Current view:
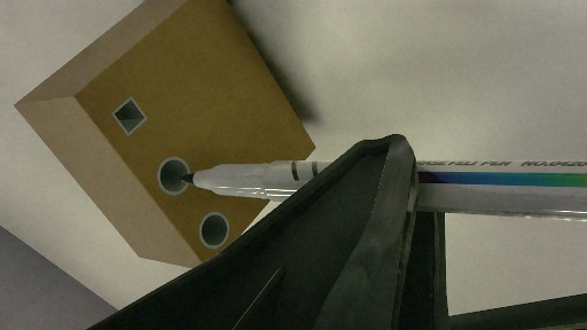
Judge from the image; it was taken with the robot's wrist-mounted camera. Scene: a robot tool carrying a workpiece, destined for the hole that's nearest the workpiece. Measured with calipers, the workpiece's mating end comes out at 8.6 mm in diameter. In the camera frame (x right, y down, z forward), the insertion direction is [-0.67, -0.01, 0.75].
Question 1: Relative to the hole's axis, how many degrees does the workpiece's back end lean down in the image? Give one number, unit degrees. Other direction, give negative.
0
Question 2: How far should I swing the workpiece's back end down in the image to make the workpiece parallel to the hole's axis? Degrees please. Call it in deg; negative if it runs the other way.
0
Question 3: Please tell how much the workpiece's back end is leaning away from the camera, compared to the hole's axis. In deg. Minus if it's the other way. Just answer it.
+6
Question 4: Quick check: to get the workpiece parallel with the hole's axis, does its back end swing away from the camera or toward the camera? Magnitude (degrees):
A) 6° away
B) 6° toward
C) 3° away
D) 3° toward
B
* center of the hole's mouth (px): [174, 175]
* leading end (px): [182, 178]
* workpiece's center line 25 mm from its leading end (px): [244, 180]
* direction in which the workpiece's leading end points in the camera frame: [-0.74, -0.01, 0.67]
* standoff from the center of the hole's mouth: 4 mm
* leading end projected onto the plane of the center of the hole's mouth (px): [174, 178]
